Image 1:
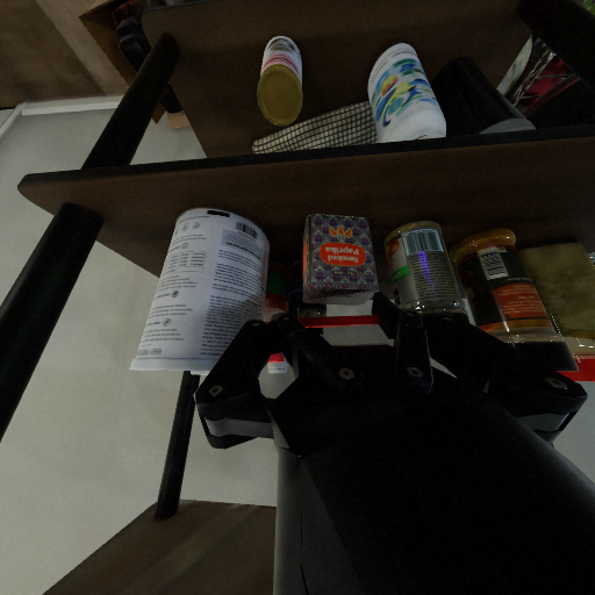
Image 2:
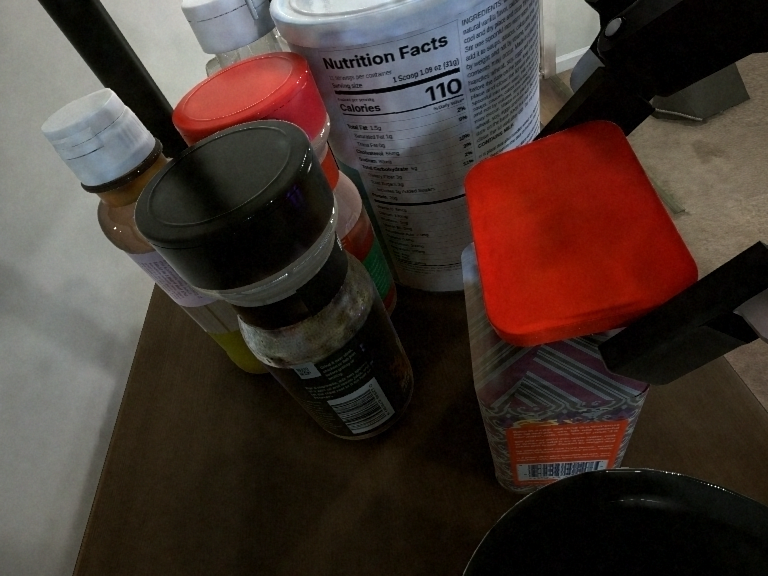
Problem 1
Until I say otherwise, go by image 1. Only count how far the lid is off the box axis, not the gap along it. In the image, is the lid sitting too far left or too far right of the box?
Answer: Left
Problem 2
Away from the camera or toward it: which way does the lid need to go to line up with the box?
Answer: away
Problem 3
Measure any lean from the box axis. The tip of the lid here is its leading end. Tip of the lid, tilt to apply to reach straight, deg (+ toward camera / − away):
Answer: -11°
